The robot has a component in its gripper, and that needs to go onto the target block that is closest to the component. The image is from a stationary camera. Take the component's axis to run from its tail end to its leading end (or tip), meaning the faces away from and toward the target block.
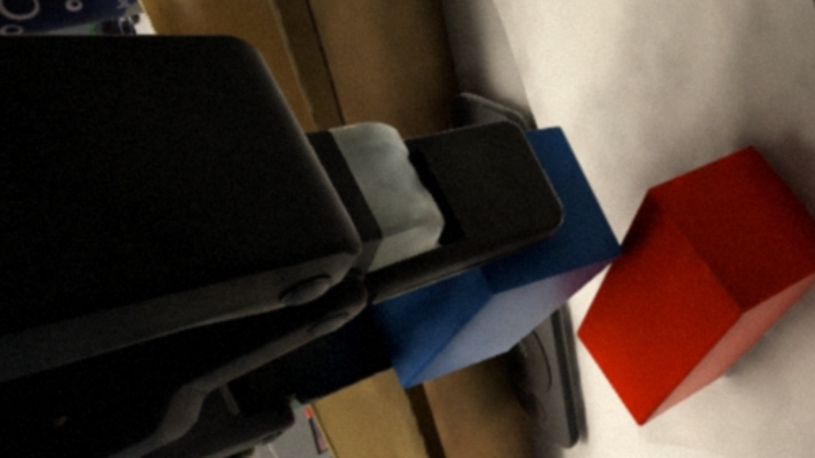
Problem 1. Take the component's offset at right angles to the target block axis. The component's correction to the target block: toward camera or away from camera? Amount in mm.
Toward camera, 17.1 mm.

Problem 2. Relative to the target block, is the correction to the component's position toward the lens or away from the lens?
Toward the lens

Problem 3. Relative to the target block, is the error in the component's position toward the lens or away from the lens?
Away from the lens

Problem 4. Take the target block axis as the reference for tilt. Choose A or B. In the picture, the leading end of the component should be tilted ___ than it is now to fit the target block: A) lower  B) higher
B

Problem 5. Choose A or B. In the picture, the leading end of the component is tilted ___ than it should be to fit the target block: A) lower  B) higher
A

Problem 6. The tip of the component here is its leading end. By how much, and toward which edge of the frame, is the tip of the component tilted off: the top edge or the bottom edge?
6° toward the bottom edge

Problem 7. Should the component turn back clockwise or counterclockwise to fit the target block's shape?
counterclockwise

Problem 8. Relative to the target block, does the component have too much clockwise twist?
Yes.

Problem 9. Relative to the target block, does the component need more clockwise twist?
No.

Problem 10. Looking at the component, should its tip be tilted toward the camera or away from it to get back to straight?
toward

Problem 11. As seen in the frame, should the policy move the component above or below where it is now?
Below

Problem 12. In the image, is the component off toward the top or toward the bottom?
Top

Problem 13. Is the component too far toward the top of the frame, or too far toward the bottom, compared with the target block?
Too far toward the top
